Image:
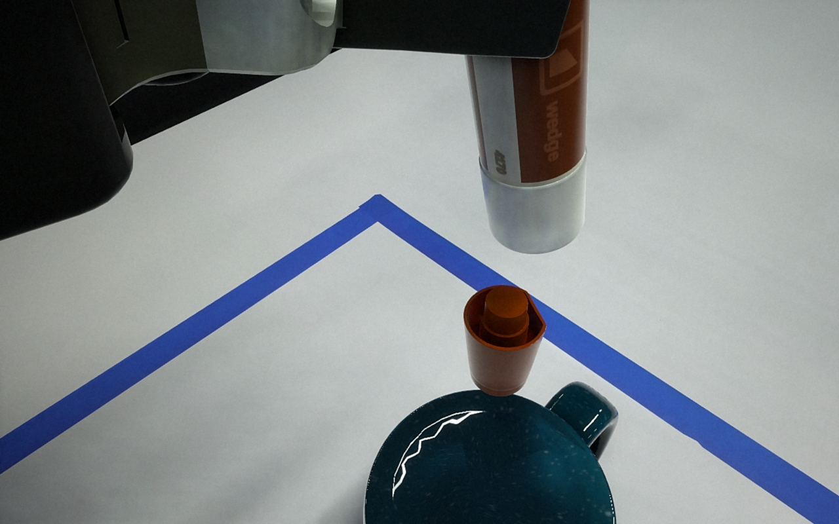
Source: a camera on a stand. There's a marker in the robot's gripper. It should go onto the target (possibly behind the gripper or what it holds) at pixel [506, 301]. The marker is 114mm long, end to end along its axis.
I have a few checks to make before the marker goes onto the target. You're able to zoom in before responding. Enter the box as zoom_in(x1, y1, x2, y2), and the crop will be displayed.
zoom_in(390, 90, 690, 390)
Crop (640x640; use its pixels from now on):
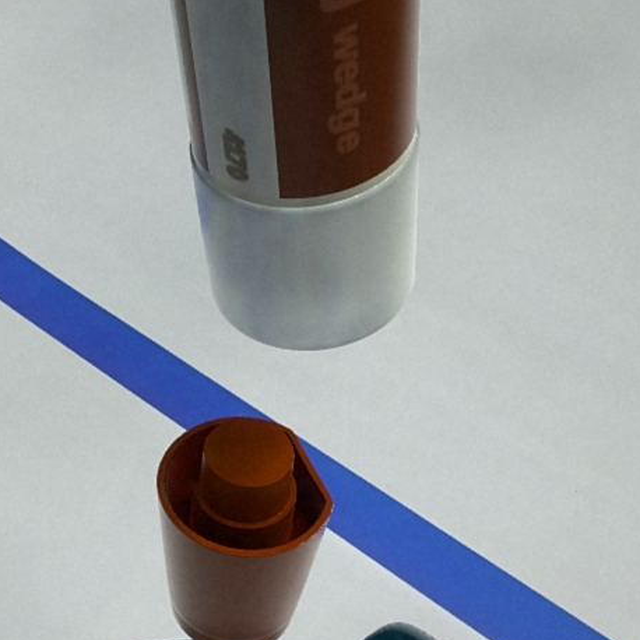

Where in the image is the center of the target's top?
(248,451)

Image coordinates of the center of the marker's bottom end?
(310,276)

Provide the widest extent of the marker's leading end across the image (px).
205

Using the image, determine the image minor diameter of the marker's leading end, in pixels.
145

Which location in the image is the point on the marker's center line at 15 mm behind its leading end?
(302,146)

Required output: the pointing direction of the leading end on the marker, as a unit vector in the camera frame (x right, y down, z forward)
[0.20, 0.63, 0.75]

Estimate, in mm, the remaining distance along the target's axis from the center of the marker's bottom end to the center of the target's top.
23.0 mm

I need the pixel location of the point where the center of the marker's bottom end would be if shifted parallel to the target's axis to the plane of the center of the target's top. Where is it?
(285,442)

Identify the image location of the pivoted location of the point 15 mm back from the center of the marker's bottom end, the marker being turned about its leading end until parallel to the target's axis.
(331,136)

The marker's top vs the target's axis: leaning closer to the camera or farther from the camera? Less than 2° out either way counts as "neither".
closer

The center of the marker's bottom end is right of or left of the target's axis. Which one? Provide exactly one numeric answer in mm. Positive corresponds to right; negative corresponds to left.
+3.6

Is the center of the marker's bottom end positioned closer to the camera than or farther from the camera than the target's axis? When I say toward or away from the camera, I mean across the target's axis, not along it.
farther

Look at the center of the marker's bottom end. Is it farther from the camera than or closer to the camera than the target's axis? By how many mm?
1.9 mm farther

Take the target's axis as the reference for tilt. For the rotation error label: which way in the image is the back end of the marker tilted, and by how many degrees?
Left, 8°

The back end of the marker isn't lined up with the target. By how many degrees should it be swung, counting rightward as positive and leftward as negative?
+8°
